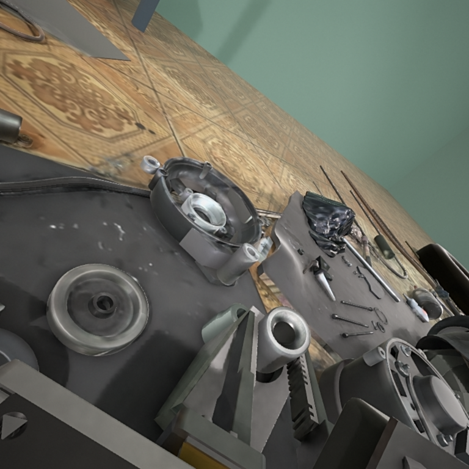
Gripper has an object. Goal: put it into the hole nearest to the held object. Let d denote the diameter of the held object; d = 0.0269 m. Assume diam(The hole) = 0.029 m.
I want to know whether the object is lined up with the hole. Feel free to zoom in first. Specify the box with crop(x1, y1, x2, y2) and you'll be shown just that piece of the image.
crop(200, 300, 310, 410)
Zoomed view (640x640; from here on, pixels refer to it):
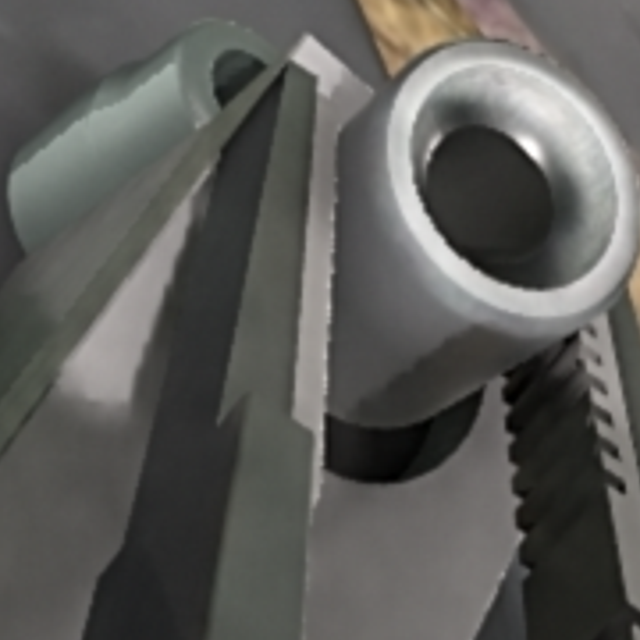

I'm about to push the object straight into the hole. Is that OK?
Not yet. Tilt the object's back end 3 degrees down in the image and 2 degrees away from the camera, pivoting on its leading end. Shift the object 0.34 cm down in the image and 0.17 cm toward the camera. Then push it straight in.
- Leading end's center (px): (366, 289)
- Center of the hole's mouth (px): (364, 330)
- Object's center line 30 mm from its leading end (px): (492, 191)
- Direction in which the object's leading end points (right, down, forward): [-0.31, 0.60, 0.74]
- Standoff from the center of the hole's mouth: 0.14 cm
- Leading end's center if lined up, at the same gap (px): (370, 327)
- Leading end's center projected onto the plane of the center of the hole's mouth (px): (360, 292)
